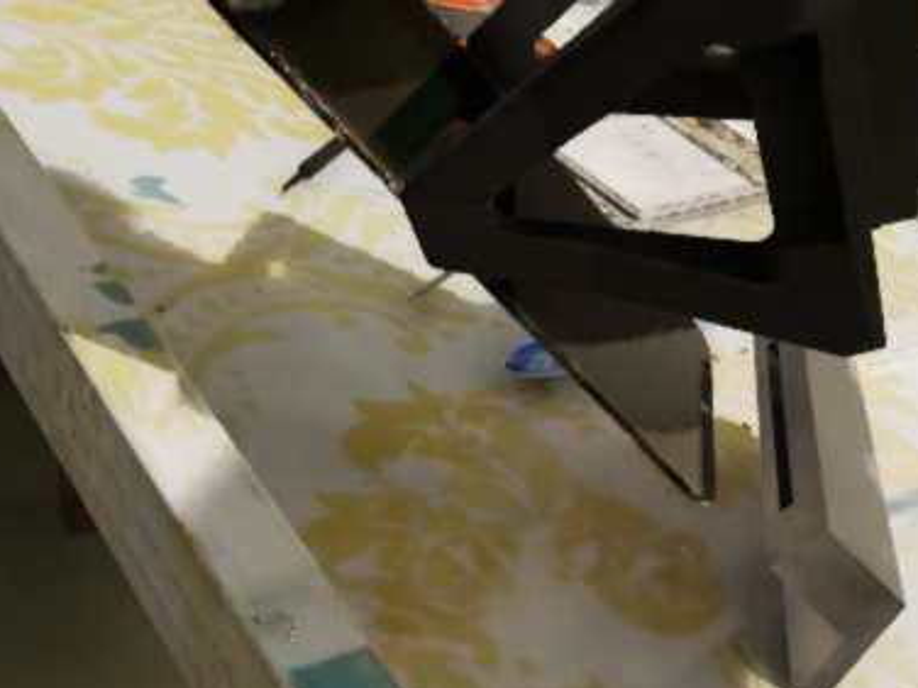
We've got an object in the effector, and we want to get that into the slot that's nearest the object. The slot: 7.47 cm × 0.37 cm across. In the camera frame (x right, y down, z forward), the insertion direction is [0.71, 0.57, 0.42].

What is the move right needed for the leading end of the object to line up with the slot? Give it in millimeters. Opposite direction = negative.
12

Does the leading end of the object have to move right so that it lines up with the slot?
Yes

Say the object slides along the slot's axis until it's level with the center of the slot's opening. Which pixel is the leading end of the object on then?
[758, 468]

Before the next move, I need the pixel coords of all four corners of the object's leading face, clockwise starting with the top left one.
[706, 355], [712, 351], [718, 502], [710, 506]

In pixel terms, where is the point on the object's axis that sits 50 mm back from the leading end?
[575, 271]

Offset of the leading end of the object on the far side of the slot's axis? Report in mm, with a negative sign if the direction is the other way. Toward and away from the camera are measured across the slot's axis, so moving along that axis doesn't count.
-13

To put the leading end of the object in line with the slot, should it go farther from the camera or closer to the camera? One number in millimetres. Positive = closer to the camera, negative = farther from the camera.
-13

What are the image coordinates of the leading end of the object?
[711, 422]

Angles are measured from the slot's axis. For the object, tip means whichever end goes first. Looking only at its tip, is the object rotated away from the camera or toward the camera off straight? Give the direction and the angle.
Away from the camera, 3°

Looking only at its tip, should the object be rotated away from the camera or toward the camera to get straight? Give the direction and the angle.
Toward the camera, 3°

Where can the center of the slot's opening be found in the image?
[778, 416]

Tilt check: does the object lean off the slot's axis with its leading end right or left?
Left

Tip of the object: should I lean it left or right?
Right.

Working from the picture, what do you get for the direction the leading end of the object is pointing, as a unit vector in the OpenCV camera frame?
[0.66, 0.58, 0.47]

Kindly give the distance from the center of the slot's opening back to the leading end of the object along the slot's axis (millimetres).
18 mm

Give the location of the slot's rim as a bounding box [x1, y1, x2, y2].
[766, 338, 793, 512]
